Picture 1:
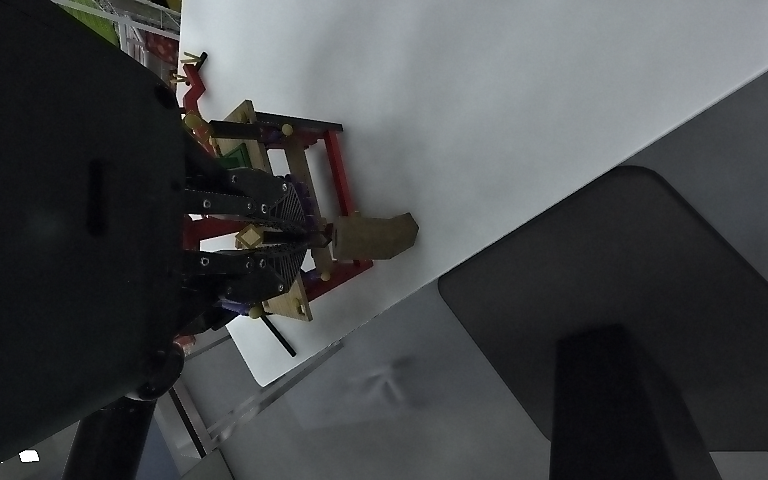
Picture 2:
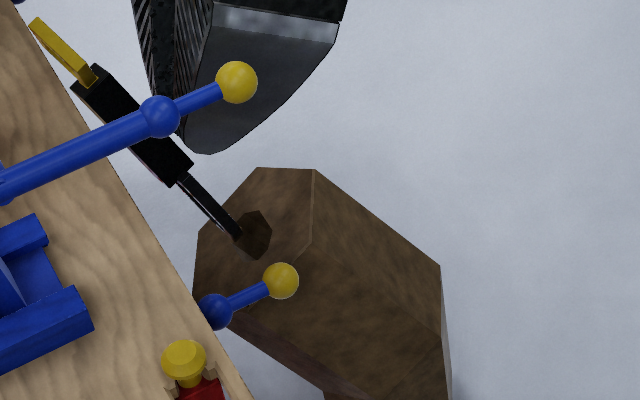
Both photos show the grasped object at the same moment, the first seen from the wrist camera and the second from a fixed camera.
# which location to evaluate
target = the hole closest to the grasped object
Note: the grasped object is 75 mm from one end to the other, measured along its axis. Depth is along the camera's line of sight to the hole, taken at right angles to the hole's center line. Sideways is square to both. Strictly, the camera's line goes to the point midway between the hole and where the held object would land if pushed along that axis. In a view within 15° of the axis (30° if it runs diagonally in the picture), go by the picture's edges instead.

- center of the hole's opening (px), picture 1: (335, 238)
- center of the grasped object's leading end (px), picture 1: (332, 240)
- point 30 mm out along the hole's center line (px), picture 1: (300, 237)
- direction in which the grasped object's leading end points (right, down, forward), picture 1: [0.85, 0.03, 0.53]
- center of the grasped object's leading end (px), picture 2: (239, 238)
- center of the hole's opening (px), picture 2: (251, 236)
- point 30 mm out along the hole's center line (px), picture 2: (160, 171)
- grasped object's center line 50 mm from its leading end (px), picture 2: (106, 99)
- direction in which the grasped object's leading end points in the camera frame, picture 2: [0.55, 0.62, 0.57]
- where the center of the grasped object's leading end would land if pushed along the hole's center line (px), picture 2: (248, 244)
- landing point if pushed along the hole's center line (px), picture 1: (335, 240)
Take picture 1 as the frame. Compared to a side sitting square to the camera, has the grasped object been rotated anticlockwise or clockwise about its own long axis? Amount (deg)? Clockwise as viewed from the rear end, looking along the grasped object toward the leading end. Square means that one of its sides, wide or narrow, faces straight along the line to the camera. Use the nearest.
Unclear from this view: somewhere between 14.0° clockwise and 14.0° anticlockwise. A closer look or another angle would help.
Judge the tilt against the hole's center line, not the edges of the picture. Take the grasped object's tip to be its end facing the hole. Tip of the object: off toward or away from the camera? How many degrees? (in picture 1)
Away, 9.2°
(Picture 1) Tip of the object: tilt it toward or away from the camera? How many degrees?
Toward, 9.2°
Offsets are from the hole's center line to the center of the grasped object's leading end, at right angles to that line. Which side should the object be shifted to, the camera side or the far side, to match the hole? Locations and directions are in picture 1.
The camera side, 2 mm.
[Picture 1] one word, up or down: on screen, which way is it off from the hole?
down
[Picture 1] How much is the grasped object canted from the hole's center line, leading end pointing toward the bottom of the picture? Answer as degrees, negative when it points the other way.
1.0
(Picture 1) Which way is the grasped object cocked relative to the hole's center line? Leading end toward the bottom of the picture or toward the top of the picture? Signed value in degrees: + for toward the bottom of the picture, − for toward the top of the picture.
1.0
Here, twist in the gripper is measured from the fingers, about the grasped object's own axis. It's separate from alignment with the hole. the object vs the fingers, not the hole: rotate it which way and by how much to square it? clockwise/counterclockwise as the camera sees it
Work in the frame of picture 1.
clockwise, 10.6°
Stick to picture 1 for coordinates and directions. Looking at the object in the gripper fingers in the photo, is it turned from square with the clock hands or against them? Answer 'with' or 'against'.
against
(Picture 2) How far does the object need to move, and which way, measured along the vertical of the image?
2 mm toward the top
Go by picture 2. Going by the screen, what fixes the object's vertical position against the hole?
Bring it higher
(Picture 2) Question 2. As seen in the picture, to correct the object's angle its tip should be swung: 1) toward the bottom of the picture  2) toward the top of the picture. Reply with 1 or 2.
2
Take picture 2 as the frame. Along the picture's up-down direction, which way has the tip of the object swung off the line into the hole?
Downward
